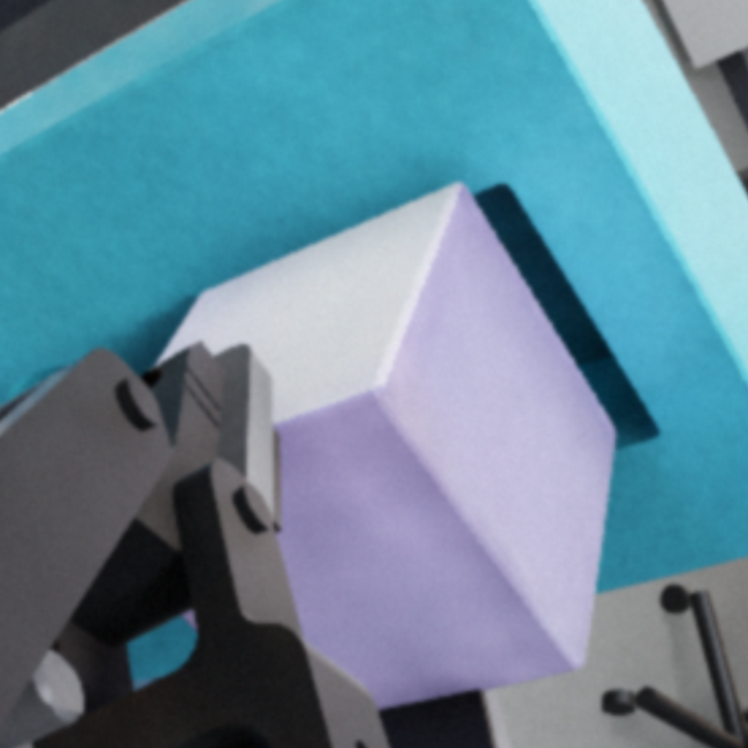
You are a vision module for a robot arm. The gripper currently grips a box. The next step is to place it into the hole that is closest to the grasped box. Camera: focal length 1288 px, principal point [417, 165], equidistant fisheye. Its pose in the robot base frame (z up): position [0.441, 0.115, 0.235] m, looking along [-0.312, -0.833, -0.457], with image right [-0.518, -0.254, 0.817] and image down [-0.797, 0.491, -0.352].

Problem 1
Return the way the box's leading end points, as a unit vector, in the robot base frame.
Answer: [0.00, -1.00, -0.05]
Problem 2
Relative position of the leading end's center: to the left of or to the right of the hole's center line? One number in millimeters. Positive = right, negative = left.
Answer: -7
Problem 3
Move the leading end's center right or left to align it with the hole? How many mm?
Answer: 7 mm right
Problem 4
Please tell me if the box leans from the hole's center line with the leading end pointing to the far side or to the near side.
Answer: Far side
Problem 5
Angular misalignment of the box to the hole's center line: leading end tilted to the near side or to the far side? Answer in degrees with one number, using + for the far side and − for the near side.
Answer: 2.4
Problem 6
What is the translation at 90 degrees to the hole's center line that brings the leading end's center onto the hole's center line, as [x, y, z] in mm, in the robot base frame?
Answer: [-4.4, 0.0, 4.8]
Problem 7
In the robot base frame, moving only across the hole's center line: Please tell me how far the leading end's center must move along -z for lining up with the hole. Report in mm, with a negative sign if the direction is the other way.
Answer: -5
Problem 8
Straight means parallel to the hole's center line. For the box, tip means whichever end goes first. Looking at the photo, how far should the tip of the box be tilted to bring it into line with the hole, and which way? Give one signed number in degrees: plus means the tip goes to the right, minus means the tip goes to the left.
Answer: 1.8°
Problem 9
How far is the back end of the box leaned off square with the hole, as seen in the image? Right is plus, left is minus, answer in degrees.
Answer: 1.8°
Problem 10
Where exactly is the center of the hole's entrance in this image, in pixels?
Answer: [450, 363]
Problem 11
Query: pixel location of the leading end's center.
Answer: [407, 360]
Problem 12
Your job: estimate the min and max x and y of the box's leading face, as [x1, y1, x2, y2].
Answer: [199, 176, 619, 508]
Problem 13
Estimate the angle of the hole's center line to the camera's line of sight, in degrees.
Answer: 41.0
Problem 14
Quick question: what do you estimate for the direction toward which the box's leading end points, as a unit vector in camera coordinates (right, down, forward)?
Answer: [0.21, -0.47, 0.86]
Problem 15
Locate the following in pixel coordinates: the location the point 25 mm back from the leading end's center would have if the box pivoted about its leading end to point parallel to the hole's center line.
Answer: [363, 464]
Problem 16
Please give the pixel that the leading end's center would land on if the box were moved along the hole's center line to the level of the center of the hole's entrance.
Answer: [411, 351]
